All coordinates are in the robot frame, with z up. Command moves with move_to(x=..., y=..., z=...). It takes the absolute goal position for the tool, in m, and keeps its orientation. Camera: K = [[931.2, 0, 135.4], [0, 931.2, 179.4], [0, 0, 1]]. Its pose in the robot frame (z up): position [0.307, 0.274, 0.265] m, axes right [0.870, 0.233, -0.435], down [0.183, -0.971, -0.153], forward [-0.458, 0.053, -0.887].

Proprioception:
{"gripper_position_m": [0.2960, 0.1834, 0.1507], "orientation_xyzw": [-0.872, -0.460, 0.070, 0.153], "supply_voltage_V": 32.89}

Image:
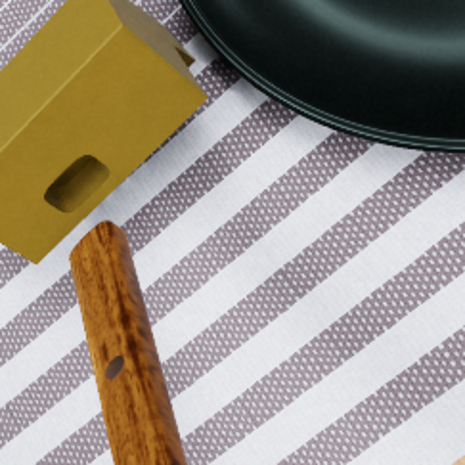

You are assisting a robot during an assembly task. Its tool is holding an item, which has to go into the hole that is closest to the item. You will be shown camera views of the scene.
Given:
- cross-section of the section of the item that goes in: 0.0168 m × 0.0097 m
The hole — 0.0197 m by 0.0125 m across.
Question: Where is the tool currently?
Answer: [0.2960, 0.1834, 0.1507]
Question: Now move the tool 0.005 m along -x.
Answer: move_to(x=0.2910, y=0.1834, z=0.1507)
